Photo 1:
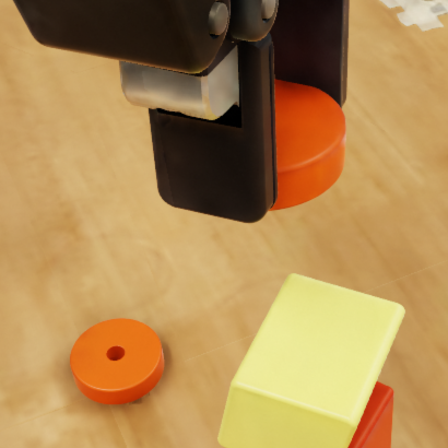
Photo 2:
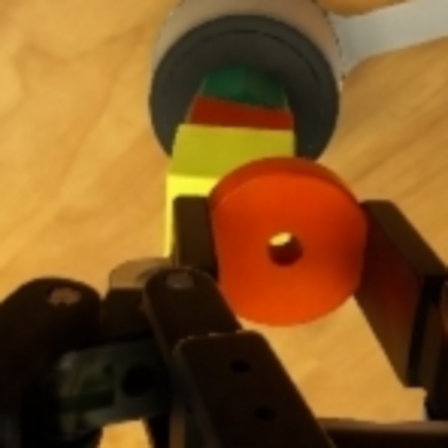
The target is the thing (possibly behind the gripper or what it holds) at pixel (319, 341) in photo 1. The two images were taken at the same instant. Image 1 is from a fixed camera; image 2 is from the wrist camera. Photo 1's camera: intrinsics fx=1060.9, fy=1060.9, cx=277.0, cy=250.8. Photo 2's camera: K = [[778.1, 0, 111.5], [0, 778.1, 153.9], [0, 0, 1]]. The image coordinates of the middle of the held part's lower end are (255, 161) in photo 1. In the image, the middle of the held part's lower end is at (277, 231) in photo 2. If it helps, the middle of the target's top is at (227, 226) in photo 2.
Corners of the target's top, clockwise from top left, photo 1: (289, 269), (405, 302), (354, 422), (229, 382)
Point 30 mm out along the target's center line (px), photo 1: (319, 246)
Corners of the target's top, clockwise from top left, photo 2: (166, 174), (295, 184), (286, 276), (163, 265)
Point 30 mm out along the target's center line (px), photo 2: (220, 282)
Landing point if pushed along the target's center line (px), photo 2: (275, 167)
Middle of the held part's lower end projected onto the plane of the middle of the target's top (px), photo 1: (263, 280)
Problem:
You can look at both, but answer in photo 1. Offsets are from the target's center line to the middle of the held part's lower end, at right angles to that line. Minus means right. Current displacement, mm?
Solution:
12.0 mm
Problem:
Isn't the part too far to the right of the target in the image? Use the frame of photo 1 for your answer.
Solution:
No
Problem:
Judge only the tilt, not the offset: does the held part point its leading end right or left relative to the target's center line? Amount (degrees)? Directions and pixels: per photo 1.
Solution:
1.9° left
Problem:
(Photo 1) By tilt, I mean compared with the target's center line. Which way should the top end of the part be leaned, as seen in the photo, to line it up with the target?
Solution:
Left
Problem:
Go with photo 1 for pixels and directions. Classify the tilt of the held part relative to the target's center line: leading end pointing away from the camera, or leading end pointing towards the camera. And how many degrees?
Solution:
8.2° towards
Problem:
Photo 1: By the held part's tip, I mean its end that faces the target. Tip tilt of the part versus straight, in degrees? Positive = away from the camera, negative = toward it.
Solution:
-8.2°
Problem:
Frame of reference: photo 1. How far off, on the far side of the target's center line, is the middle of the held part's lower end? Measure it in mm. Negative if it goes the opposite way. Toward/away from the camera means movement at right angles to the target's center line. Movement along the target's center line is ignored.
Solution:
+18.1
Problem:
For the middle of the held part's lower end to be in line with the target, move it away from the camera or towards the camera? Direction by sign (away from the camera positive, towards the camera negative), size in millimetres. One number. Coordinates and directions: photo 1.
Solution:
-18.1
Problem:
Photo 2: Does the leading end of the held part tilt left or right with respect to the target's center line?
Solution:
Left
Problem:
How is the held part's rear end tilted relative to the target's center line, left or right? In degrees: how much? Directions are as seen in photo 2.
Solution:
8.3° right
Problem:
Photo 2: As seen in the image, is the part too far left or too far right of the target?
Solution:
Too far right
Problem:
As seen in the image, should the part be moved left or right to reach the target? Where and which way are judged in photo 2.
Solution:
Left
